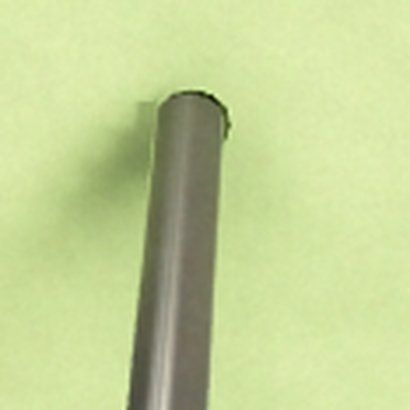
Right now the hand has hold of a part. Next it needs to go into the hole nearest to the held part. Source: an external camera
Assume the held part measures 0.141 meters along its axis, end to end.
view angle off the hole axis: 29.6 degrees
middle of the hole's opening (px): [192, 123]

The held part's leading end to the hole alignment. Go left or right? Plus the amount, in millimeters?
0 mm
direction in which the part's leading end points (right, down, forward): [0.08, -0.77, 0.63]
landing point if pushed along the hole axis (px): [190, 105]
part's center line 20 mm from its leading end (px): [173, 325]
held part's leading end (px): [189, 118]

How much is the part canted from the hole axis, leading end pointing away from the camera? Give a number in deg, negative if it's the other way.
-18.2

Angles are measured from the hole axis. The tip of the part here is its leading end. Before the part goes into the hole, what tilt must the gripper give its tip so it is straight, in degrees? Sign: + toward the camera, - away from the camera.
-18.2°

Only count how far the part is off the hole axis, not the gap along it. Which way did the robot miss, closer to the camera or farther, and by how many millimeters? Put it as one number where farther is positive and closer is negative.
-2 mm
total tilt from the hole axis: 18.2 degrees
